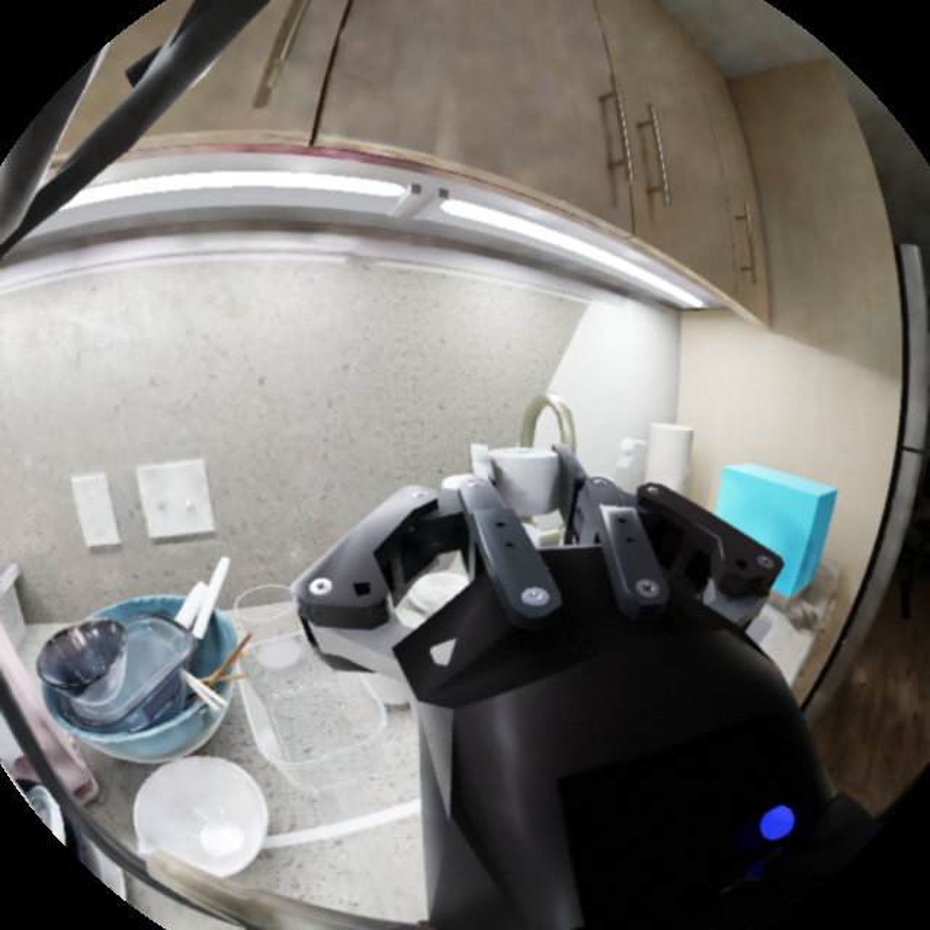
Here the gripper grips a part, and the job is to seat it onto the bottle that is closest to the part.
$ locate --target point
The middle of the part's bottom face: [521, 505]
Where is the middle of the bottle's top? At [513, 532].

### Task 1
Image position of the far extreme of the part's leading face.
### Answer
[521, 496]
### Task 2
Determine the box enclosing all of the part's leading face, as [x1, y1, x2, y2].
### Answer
[483, 496, 558, 516]
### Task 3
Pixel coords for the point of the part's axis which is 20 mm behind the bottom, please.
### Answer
[522, 459]
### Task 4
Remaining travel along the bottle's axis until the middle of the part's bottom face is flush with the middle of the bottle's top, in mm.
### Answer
17 mm
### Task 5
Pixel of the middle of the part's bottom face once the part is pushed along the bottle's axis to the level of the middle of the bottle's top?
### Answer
[518, 542]
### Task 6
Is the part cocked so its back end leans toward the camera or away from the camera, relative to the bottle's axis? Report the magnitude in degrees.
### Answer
Away, 3°
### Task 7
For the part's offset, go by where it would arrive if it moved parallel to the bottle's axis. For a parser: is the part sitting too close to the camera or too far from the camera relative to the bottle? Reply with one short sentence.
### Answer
It is too close to the camera.
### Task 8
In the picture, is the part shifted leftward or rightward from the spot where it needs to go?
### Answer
It's shifted rightward.
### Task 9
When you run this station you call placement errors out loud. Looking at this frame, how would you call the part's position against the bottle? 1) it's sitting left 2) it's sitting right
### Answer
2
